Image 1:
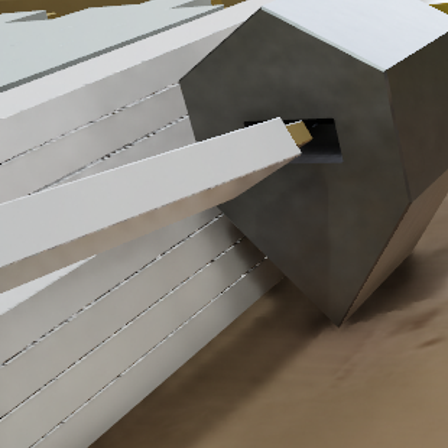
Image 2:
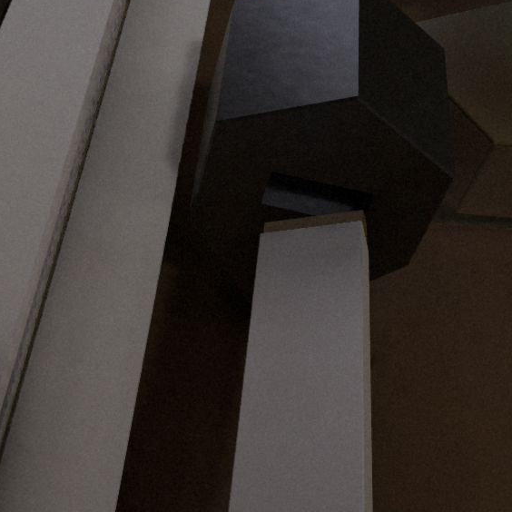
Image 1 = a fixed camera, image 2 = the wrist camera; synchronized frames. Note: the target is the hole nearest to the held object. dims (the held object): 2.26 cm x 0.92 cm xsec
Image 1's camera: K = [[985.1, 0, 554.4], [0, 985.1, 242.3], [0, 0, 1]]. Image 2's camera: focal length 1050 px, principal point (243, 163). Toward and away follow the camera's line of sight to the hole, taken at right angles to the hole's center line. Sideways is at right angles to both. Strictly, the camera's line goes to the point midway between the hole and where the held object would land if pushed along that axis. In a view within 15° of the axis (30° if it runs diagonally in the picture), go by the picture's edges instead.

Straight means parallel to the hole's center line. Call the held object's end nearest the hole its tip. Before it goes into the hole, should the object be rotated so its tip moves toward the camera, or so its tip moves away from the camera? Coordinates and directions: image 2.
It should be rotated so its tip moves toward the camera.
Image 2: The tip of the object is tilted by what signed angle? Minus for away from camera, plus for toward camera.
-8°
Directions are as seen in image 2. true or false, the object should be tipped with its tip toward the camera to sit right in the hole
true
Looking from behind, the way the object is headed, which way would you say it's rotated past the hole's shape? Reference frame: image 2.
Counterclockwise.
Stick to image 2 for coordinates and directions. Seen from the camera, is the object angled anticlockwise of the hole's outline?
Yes
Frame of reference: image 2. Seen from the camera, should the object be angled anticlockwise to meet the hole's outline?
No
